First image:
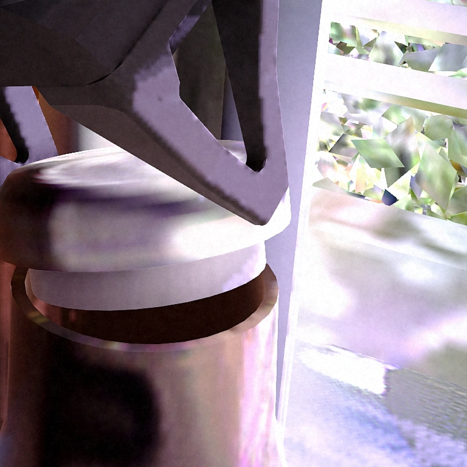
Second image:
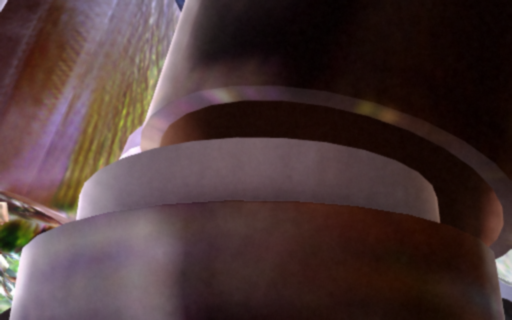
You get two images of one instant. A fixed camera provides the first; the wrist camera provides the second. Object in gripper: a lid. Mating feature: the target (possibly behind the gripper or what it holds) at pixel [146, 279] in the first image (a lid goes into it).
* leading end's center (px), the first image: [149, 272]
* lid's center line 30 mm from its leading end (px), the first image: [137, 167]
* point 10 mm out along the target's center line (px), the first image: [147, 249]
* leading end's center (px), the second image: [257, 214]
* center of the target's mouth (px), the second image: [320, 201]
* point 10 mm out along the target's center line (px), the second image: [310, 244]
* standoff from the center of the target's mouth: 0.0106 m
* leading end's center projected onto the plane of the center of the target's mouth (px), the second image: [271, 167]
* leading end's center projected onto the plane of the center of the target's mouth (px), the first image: [148, 304]
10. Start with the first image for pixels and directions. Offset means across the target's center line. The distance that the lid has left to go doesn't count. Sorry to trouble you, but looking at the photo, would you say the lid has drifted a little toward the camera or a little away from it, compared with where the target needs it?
toward
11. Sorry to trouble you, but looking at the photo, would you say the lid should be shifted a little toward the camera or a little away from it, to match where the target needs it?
away
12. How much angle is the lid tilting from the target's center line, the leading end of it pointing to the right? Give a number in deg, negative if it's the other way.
8
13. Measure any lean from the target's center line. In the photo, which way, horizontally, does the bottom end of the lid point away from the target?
Right
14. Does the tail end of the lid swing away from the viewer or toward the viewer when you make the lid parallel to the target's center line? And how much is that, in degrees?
toward, 13 degrees
